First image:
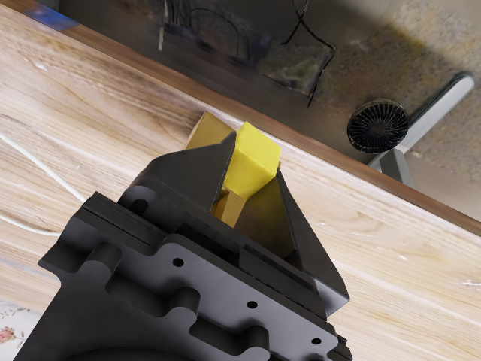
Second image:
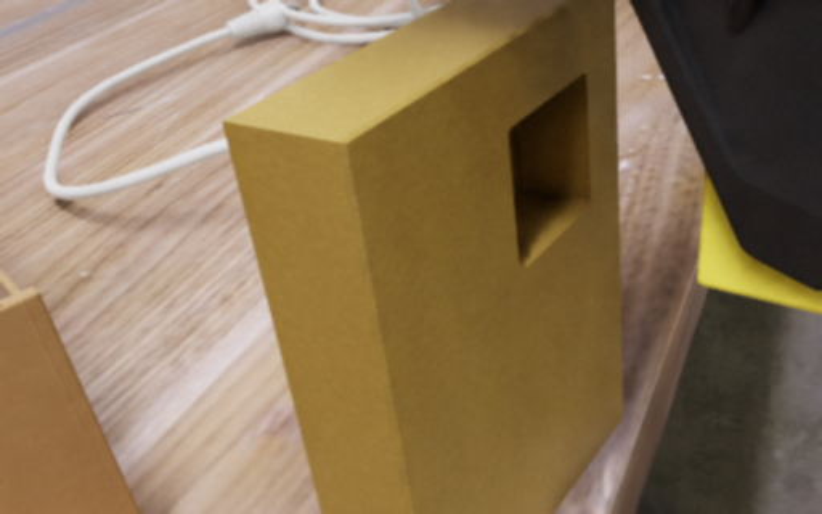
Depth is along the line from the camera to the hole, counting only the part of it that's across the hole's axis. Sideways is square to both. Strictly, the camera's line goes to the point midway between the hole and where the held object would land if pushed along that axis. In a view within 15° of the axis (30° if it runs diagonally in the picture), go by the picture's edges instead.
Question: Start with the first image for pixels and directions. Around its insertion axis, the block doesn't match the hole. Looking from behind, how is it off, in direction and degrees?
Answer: Clockwise by 3°
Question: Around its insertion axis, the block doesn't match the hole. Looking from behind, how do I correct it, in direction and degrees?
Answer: Counter-clockwise by 3°
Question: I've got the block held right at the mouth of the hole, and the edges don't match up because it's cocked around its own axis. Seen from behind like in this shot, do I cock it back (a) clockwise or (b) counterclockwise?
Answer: b
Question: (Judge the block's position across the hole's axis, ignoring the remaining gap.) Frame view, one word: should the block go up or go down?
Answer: up
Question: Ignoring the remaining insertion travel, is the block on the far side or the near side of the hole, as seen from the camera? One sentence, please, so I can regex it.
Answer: It is on the near side.
